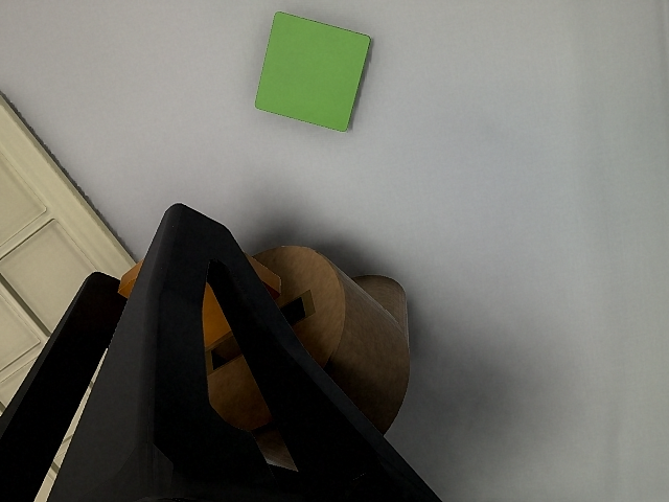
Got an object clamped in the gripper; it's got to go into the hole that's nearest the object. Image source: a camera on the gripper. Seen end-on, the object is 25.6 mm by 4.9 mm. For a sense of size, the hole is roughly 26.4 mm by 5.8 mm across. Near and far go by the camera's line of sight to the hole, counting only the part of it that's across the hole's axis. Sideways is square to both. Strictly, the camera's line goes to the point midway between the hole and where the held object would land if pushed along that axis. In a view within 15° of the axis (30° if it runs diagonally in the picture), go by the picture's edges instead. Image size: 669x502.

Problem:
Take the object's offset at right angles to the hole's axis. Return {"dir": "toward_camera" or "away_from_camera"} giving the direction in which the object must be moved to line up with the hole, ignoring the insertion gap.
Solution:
{"dir": "toward_camera"}
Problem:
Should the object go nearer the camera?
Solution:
Yes
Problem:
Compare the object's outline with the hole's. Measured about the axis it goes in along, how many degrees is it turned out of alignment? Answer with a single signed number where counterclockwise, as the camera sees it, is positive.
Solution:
-4 degrees
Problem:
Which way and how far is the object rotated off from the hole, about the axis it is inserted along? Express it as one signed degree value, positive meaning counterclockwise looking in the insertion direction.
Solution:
-4°
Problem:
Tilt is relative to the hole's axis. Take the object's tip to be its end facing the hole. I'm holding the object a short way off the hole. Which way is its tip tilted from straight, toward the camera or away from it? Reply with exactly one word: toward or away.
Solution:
toward
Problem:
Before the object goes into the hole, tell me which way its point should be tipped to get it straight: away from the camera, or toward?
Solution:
Away
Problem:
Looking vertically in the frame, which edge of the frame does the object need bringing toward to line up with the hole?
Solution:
The bottom edge
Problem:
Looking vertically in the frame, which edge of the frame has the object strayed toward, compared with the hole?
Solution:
The top edge
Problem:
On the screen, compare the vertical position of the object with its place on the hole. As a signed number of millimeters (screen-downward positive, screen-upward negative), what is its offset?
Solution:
-1.8 mm
